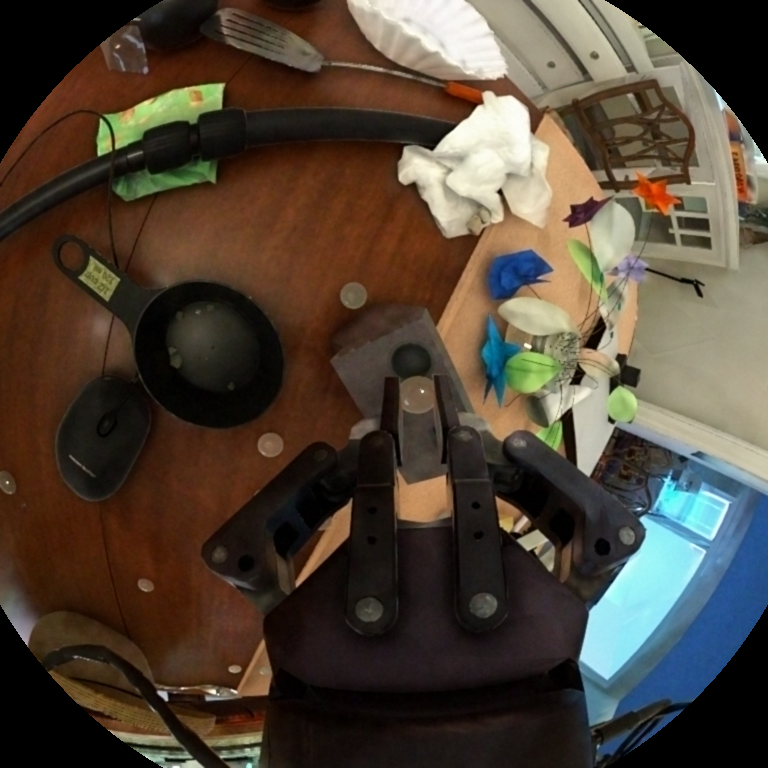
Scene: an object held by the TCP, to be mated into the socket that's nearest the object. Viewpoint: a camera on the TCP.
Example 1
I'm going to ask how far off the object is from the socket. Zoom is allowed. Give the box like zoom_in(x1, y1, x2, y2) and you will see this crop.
zoom_in(370, 310, 490, 430)
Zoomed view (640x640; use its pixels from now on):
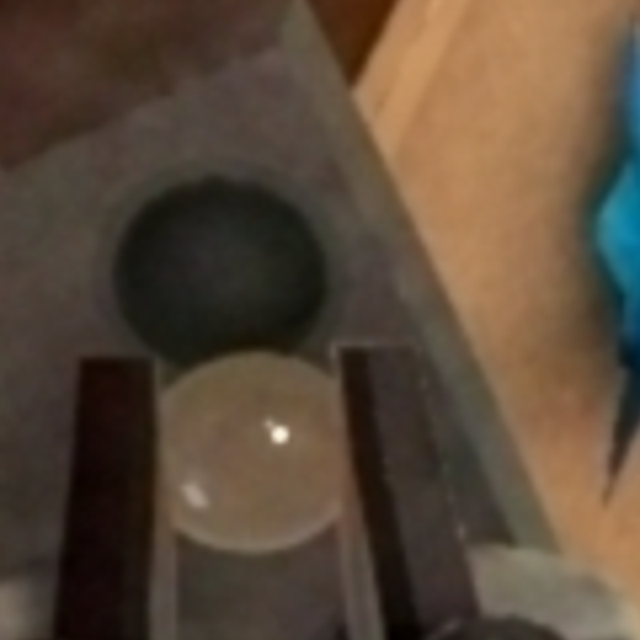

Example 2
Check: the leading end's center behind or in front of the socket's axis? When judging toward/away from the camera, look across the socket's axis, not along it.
behind

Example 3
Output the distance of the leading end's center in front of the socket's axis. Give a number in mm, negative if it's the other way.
-4.4

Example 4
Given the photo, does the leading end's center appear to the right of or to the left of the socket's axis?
right

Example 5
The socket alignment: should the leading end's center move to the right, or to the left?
left

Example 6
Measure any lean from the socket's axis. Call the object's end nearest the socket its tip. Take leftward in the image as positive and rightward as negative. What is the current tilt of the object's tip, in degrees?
10°

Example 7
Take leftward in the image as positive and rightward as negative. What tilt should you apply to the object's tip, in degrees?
-10°

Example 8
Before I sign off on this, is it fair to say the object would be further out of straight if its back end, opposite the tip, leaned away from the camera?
Yes
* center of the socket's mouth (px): [219, 279]
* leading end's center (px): [251, 427]
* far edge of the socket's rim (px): [193, 373]
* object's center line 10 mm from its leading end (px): [255, 497]
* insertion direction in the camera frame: [0.20, -0.44, 0.87]
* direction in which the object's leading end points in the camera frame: [0.06, -0.57, 0.82]
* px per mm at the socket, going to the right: 10.0
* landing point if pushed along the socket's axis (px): [273, 336]
